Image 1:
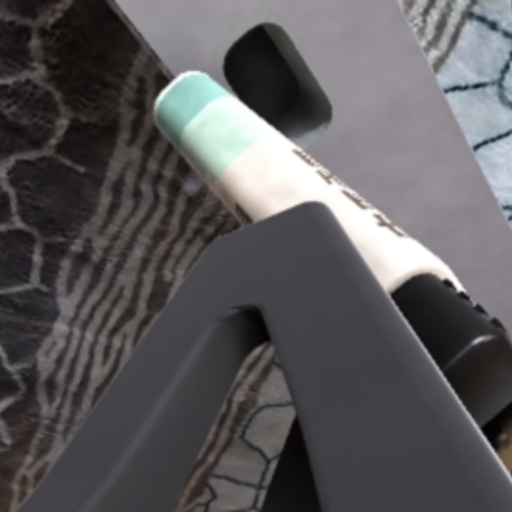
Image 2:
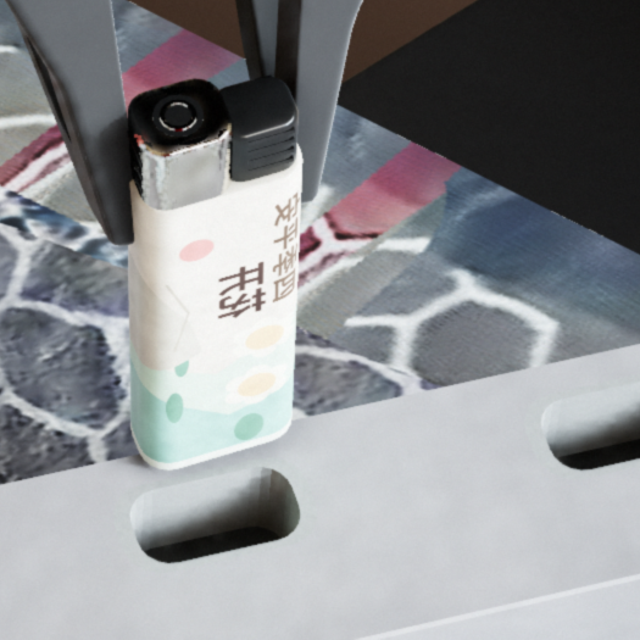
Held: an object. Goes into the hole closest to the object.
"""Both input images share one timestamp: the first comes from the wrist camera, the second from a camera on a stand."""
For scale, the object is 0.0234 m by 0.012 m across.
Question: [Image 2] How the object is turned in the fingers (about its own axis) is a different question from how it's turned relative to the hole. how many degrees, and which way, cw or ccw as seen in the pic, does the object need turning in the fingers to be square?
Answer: 3° cw

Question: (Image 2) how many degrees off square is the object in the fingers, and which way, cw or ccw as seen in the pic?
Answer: 3° ccw

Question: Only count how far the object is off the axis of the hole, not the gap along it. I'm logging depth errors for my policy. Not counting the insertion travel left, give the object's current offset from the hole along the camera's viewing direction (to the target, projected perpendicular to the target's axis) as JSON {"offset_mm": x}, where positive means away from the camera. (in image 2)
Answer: {"offset_mm": 14.5}

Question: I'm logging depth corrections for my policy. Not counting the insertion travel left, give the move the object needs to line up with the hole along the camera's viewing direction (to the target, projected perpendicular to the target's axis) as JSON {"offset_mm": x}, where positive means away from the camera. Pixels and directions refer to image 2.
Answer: {"offset_mm": -14.5}

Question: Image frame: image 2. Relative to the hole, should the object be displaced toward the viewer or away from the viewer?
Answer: Toward the viewer

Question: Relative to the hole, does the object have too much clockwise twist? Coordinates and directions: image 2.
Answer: No.

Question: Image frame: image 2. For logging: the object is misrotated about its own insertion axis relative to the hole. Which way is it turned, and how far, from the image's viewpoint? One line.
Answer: counterclockwise 3 degrees

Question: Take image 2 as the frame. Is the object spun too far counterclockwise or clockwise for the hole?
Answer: Counterclockwise

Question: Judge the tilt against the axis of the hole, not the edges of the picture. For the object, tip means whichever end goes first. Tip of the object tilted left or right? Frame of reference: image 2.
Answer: Right

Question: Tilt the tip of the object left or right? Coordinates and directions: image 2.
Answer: Left

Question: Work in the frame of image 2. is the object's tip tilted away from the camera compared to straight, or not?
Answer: yes

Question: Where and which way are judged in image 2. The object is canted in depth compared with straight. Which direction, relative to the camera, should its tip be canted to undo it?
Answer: Toward the camera

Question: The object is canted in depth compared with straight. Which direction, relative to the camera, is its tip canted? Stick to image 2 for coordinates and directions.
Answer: Away from the camera

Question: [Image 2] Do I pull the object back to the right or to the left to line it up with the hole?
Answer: right
